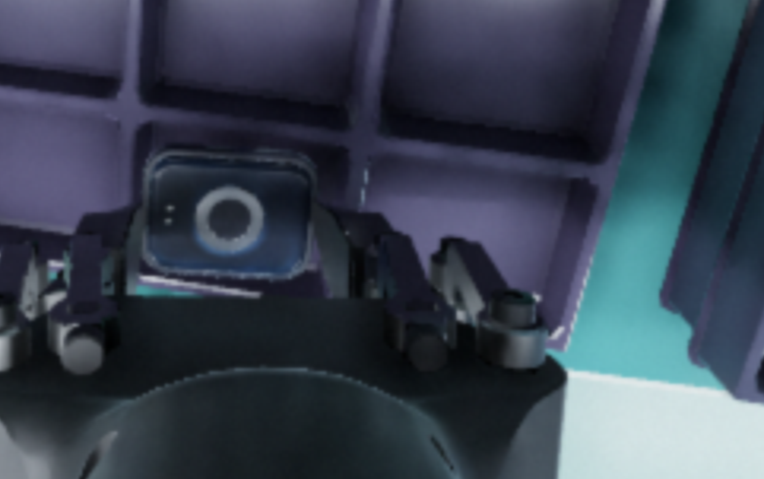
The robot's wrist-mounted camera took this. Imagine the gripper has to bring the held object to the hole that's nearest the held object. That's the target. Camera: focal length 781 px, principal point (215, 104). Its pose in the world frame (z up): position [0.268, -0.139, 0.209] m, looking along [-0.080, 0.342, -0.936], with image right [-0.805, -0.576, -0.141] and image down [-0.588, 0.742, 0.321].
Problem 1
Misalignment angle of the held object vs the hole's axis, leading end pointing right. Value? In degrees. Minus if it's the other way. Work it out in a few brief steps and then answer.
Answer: Leading end at (228, 206)
10 mm back along its center line: (229, 218)
If it were straight, that would be at (223, 222)
The difference has a component of 4.7 px right
At about 3.45 px/mm, that's 4.7 / 3.45 = 1.4 mm
Its rear end leans asin(1.4 / 10) = 8° that way, so its leading end points left
So: -8
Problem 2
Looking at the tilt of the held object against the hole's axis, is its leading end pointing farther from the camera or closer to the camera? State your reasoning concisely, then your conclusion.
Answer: Leading end at (228, 206)
10 mm back along its center line: (229, 218)
If it were straight, that would be at (223, 222)
The difference has a component of 4.4 px closer to the camera
At about 3.07 px/mm, that's 4.4 / 3.07 = 1.4 mm
Its rear end leans asin(1.4 / 10) = 8° that way, so its leading end points farther from the camera
So: farther
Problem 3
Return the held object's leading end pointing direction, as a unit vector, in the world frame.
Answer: [0.07, 0.18, -0.98]
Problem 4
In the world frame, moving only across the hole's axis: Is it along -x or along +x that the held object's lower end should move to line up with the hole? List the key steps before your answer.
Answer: Move right ≈ 2.5 mm, along [-0.93, -0.38, 0.00]
Move farther from the camera ≈ 7.1 mm, along [-0.38, 0.93, 0.00]
x: 2.5 × -0.93 + 7.1 × -0.38 = -5.0 mm
So: -x
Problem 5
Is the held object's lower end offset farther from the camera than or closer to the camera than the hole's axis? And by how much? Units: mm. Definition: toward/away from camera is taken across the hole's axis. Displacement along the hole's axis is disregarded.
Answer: closer, 7.1 mm
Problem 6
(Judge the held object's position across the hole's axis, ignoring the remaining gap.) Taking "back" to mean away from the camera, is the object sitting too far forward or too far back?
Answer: too far forward
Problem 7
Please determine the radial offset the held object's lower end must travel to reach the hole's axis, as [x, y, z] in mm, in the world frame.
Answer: [-5.0, 5.6, 0.0]
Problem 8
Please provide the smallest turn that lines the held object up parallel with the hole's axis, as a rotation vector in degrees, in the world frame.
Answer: [-11, 4, 0]
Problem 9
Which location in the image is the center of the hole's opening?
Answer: (234, 214)
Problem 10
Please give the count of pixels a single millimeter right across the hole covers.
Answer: 3.2
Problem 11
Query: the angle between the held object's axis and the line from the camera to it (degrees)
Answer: 20°
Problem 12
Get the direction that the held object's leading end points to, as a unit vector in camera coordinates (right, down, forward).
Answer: [-0.02, -0.22, 0.98]
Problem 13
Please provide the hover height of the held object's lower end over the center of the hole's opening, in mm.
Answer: 9.7 mm
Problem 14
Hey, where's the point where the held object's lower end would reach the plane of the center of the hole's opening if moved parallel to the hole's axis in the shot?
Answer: (231, 193)
